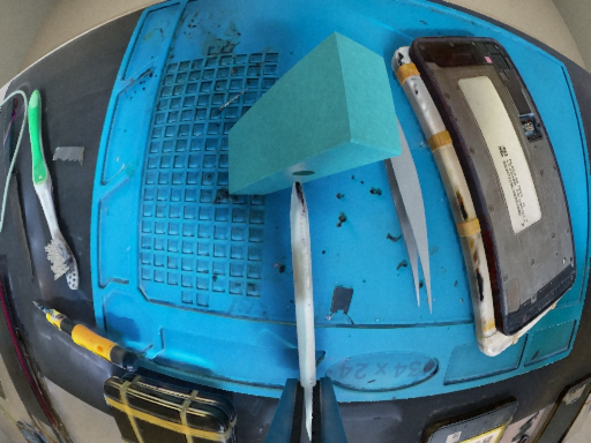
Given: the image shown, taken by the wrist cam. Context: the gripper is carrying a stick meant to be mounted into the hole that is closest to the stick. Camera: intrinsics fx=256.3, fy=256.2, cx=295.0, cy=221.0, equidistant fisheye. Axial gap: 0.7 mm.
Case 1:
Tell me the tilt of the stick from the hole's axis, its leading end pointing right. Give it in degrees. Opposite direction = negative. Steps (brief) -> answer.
Leading end at (297, 181)
50 mm back along its center line: (305, 325)
If it were straight, that would be at (305, 333)
The difference has a component of 0.5 px left
At about 2.91 px/mm, that's 0.5 / 2.91 = 0.2 mm
Its rear end leans asin(0.2 / 50) = 0° that way
Answer: 0
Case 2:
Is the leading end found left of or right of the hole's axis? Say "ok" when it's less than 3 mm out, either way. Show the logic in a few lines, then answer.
Leading end at (297, 181), hole at (303, 173)
Gap along the axis ≈ 0.7 mm
Pushed straight in, it lands at (297, 179)
Its miss has a component of 6.8 px left
Scale that way ≈ 3.33 px/mm
Offset = 6.8 / 3.33 = 2.0 mm
Answer: ok
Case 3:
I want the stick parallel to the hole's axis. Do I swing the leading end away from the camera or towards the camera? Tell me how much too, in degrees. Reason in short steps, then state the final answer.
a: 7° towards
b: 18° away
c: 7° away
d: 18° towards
If it were straight, the stick would be seen about 80° from end-on
It's seen about 87° from end-on
Its rear end leans 87 - 80 = 7° away from the camera, so its leading end points towards the camera
Answer: c
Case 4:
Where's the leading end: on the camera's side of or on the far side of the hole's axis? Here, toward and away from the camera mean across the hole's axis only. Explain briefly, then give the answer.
Leading end at (297, 181), hole at (303, 173)
Gap along the axis ≈ 0.7 mm
Pushed straight in, it lands at (297, 179)
Its miss has a component of 5.9 px away from the camera
Scale that way ≈ 0.65 px/mm
Offset = 5.9 / 0.65 = 9.1 mm
Answer: far side
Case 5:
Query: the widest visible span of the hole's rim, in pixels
24 px
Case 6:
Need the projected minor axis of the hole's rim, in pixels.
5 px
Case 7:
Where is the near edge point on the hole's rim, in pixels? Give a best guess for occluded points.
(303, 170)
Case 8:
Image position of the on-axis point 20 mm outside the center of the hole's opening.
(307, 244)
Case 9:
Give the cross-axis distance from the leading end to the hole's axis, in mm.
9.4 mm
